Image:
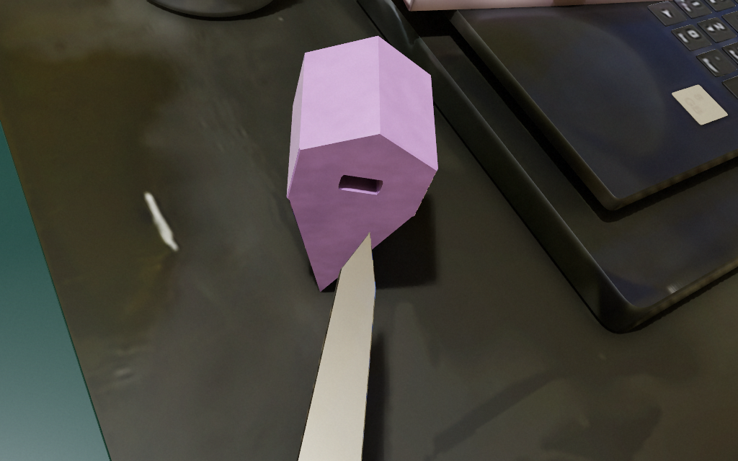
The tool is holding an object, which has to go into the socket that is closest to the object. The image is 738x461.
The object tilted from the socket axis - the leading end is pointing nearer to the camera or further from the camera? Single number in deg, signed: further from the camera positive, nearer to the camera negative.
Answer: 1

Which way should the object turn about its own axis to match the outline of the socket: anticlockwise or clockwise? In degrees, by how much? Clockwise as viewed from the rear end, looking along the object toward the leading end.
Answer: Clockwise, 2°

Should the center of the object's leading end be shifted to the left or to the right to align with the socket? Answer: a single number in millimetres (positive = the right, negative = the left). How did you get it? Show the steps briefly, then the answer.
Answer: Leading end at (368, 234), socket at (360, 185)
Gap along the axis ≈ 18.5 mm
Pushed straight in, it lands at (368, 177)
Its miss has a component of 7.8 px to the right
Scale that way ≈ 3.69 px/mm
Offset = 7.8 / 3.69 = 2.1 mm
=> -2.1

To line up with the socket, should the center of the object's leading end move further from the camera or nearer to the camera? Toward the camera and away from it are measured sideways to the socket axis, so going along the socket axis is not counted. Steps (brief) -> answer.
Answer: Leading end at (368, 234), socket at (360, 185)
Gap along the axis ≈ 18.5 mm
Pushed straight in, it lands at (368, 177)
Its miss has a component of 7.4 px nearer to the camera
Scale that way ≈ 2.31 px/mm
Offset = 7.4 / 2.31 = 3.2 mm
=> Further

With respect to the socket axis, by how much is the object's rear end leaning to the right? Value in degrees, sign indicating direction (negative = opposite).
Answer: -12

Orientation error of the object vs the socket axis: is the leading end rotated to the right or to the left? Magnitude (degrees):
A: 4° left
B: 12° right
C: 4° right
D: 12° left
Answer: B
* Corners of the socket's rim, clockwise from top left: (342, 174), (384, 180), (378, 195), (337, 189)
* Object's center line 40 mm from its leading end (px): (333, 376)
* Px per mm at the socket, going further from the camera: 2.3
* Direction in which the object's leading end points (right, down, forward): [0.20, -0.80, 0.57]
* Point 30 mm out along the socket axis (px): (360, 279)
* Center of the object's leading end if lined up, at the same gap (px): (360, 241)
